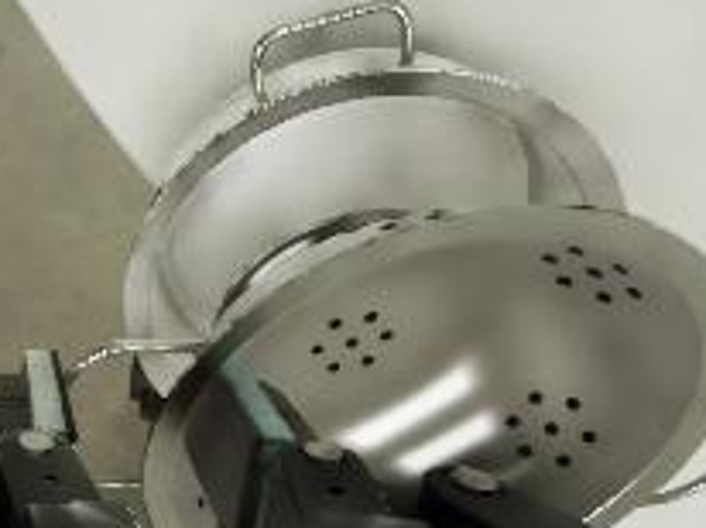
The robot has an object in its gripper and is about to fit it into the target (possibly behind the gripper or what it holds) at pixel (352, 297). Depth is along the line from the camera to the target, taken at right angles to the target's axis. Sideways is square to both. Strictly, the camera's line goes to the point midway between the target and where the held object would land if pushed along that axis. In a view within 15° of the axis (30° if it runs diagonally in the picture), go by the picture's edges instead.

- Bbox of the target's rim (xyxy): [145, 94, 599, 450]
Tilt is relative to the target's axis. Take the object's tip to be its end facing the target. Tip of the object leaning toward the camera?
Yes
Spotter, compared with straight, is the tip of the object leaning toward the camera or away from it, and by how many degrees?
Toward the camera, 8°
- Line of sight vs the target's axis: 33°
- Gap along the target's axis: 7.6 mm
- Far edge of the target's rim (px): (395, 444)
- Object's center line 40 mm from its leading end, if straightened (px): (373, 440)
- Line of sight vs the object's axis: 43°
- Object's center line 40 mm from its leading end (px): (418, 450)
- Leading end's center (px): (339, 323)
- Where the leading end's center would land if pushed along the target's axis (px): (334, 305)
